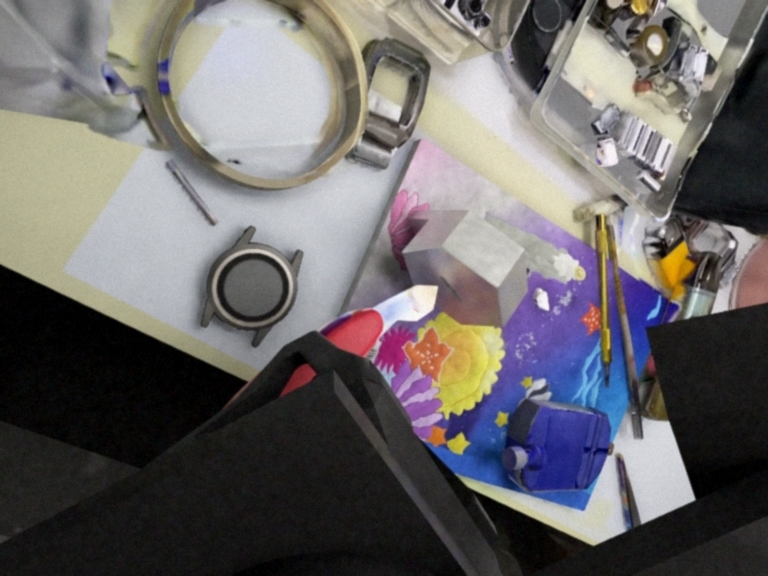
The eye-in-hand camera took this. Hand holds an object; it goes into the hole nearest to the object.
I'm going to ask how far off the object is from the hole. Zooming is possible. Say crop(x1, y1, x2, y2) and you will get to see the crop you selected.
crop(340, 230, 490, 380)
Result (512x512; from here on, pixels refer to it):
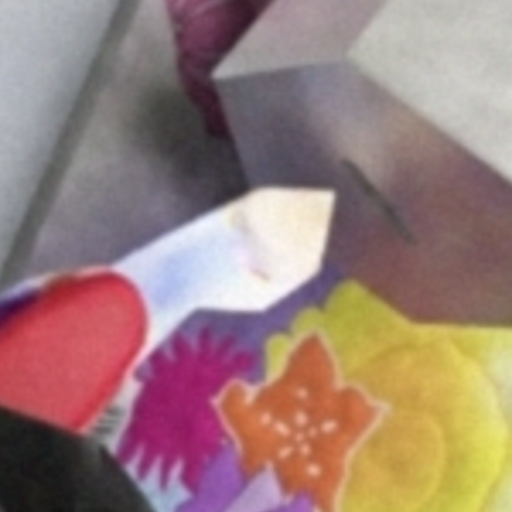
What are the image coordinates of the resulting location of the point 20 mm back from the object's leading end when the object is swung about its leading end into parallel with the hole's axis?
[244, 308]
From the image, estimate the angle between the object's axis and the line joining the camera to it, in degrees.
62
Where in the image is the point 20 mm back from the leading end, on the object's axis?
[219, 281]
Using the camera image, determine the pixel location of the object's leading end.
[334, 192]
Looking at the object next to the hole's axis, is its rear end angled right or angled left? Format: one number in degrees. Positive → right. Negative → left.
-13
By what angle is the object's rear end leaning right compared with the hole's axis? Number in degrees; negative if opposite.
-13
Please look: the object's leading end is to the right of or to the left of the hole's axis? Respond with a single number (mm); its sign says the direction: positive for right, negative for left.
-5.6
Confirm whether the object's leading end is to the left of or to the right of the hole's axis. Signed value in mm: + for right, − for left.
-5.6
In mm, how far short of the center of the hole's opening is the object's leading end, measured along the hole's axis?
2.3 mm
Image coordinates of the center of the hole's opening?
[381, 203]
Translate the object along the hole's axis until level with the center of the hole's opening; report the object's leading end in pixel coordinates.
[343, 179]
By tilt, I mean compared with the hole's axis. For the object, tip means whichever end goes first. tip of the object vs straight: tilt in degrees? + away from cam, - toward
+2°
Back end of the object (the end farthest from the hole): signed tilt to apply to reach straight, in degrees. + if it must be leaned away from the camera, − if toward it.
2°
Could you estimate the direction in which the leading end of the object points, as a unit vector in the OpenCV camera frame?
[0.74, -0.54, 0.39]
